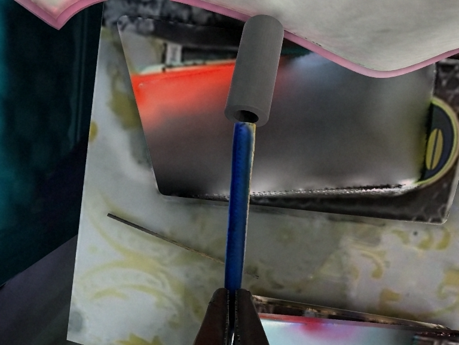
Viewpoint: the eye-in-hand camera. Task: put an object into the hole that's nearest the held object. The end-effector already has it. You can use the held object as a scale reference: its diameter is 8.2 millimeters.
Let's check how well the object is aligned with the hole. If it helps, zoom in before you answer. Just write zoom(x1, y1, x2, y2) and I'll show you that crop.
zoom(160, 80, 300, 220)
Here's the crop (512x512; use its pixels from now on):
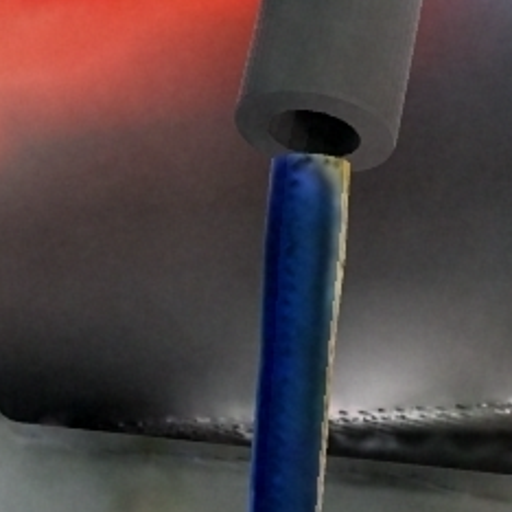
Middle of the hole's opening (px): (313, 134)
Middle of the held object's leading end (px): (310, 162)
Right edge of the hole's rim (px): (360, 144)
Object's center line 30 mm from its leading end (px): (287, 461)
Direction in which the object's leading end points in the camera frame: [0.08, -1.00, 0.04]
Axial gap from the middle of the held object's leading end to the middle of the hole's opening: 4 mm
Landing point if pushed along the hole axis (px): (318, 126)
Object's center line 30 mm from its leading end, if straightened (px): (250, 453)
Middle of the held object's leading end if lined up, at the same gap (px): (306, 170)
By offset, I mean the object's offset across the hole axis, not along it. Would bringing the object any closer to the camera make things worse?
Yes
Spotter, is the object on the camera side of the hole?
Yes
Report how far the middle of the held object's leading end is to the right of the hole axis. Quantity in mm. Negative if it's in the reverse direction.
0
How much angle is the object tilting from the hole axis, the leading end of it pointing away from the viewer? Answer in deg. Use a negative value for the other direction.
-13
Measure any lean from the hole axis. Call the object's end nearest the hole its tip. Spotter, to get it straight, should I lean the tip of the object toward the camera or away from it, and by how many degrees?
Away from the camera, 13°
